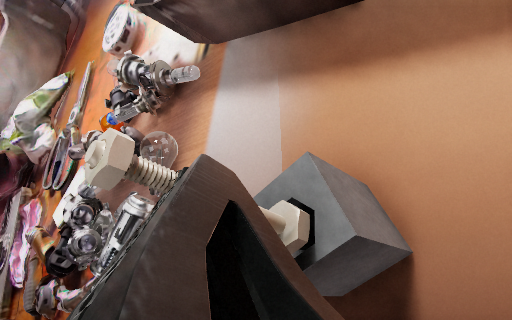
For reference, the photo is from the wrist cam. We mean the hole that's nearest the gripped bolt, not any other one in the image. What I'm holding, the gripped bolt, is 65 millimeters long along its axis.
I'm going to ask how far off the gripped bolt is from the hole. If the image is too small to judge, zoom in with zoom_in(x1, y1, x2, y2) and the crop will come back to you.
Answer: zoom_in(110, 50, 380, 320)
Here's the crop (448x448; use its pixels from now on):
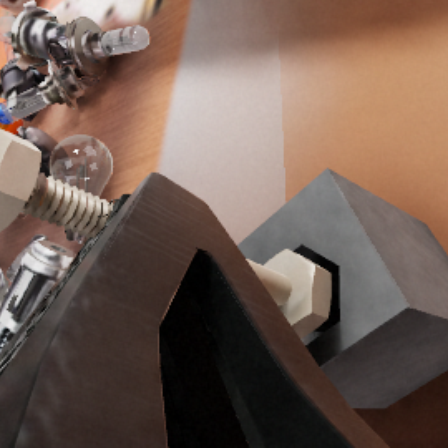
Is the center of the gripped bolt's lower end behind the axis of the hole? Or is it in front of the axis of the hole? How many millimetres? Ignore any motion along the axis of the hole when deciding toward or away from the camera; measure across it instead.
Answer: in front, 2.8 mm
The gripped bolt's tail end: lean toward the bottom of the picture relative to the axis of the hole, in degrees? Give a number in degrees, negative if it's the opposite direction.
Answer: -5
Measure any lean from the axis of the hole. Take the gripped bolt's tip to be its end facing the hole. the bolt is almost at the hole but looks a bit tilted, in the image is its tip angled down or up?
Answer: its tip is angled down.
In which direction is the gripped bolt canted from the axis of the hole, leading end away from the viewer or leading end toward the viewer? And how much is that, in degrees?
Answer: toward, 4°
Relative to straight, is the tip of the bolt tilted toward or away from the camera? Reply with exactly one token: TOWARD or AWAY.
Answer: TOWARD
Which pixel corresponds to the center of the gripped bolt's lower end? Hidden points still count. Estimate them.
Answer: (300, 298)
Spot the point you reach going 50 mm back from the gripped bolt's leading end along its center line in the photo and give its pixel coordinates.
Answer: (78, 211)
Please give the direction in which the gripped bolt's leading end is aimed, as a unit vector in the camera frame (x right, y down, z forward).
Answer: [0.68, 0.37, 0.63]
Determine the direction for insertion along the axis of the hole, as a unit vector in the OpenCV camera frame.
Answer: [0.65, 0.29, 0.70]
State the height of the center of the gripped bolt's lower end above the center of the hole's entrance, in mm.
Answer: 3.7 mm
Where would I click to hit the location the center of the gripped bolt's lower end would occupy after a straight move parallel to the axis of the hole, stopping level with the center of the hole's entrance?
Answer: (311, 301)
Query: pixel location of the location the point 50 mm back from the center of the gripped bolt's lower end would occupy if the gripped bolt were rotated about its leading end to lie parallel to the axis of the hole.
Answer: (81, 244)
